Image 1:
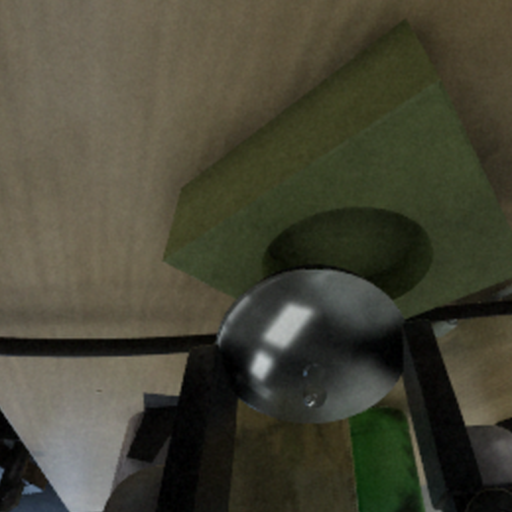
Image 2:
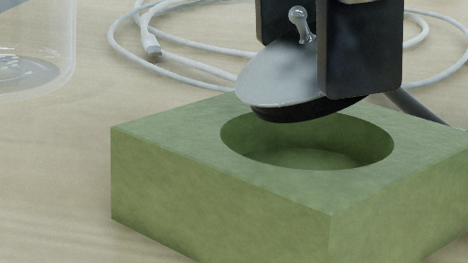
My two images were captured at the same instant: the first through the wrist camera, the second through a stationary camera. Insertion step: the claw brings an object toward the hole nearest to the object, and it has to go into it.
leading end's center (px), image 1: (313, 336)
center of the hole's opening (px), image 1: (348, 269)
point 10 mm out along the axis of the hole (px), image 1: (351, 295)
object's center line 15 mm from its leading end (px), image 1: (314, 374)
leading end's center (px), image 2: (323, 79)
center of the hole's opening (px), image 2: (306, 136)
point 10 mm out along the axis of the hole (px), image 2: (308, 106)
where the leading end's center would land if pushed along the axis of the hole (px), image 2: (318, 150)
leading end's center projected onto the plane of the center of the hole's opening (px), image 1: (309, 272)
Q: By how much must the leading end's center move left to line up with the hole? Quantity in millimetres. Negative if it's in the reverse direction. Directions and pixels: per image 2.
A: 3.9
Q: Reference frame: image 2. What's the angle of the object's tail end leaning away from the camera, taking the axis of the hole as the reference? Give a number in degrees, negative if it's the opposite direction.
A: -10
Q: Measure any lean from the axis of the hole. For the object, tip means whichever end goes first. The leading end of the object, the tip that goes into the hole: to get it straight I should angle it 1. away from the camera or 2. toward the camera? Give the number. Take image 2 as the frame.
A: 2
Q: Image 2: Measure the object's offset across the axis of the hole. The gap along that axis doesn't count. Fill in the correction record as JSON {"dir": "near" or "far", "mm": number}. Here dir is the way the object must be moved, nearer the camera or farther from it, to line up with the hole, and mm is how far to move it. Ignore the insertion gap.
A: {"dir": "far", "mm": 11.7}
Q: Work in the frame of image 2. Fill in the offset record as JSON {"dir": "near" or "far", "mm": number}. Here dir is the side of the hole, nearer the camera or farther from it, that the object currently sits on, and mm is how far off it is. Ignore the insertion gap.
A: {"dir": "near", "mm": 11.7}
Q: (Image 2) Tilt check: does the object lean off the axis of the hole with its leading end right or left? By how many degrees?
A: 24 degrees right
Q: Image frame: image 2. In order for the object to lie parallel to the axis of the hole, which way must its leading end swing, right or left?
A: left
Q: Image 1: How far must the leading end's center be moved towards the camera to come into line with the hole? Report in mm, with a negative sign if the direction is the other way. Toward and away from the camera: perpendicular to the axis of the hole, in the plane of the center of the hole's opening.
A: -0.7
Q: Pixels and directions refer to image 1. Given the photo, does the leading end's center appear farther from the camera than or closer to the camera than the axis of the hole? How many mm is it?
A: 0.7 mm closer
